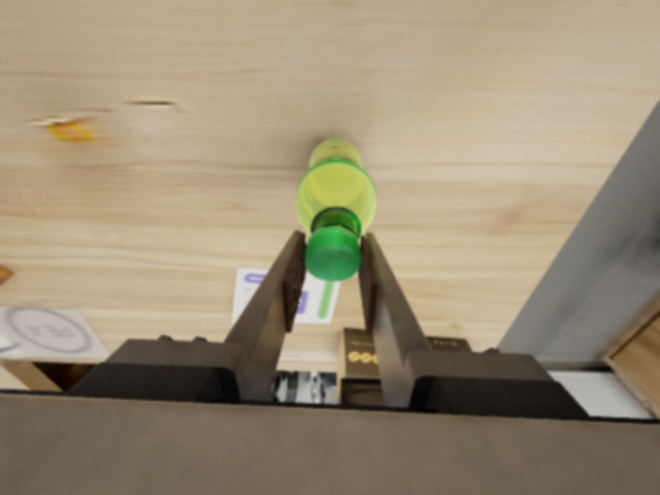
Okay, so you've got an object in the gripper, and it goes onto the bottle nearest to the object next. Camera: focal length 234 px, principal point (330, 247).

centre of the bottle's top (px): (335, 241)
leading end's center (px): (333, 245)
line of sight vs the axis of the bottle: 30°
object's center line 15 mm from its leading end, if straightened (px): (332, 261)
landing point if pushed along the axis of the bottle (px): (333, 241)
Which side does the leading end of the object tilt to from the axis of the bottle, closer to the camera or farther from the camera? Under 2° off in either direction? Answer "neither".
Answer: closer
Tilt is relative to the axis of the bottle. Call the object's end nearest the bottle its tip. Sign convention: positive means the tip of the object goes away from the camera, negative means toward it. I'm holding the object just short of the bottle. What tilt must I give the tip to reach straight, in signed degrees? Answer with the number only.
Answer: 13
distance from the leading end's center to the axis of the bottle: 2 mm
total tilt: 13°
